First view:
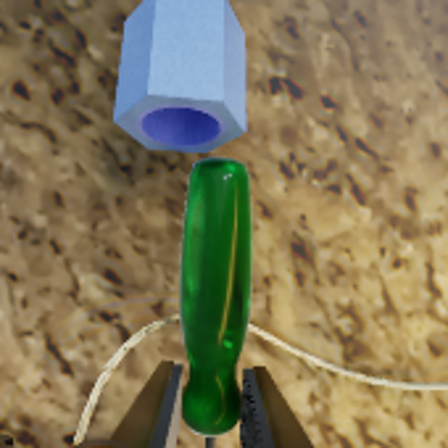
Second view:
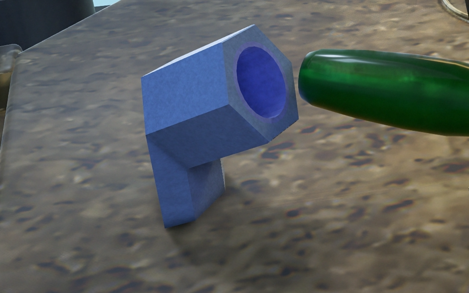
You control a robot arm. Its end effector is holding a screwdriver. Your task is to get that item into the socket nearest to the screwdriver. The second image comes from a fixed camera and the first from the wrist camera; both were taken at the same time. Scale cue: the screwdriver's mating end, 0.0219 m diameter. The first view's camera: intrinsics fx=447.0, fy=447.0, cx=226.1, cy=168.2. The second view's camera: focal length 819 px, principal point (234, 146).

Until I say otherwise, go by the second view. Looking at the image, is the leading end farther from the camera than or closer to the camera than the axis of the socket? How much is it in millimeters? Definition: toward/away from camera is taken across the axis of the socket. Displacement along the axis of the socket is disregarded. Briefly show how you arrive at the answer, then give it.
The second view: leading end at (303, 75), socket at (262, 82)
The first view: leading end at (219, 158), socket at (181, 127)
Let g be the gap along the axis, d the offset away from the second view's camera, and s the offset downward in the second view
s ≈ 2.8 mm
In the second view it looks 13.6 mm out along the axis: 0.8 g + 0.6 d = 13.6
In the first view it looks 12.6 mm across the axis (right is positive): 0.98 d - 0.18 s = 12.6
Solving: g = 7.0 mm, d = 13.4 mm
Answer: farther, 13.4 mm
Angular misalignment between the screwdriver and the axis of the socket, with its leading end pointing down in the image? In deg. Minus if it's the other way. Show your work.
Leading end at (303, 75)
50 mm back along its center line: (454, 98)
If it were straight, that would be at (439, 25)
The difference has a component of 75.3 px down in the image
At about 3.38 px/mm, that's 75.3 / 3.38 = 22.3 mm
Its tail end leans asin(22.3 / 50) = 26° that way, so its leading end points up in the image
Answer: -26
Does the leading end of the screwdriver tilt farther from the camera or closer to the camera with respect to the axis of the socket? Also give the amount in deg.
closer, 7°
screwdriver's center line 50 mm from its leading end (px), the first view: (214, 313)
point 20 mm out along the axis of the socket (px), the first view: (177, 189)
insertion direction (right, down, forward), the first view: [0.01, -0.92, 0.39]
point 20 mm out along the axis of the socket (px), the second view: (311, 63)
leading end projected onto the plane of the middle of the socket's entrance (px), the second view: (287, 81)
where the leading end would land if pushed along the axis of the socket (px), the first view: (220, 137)
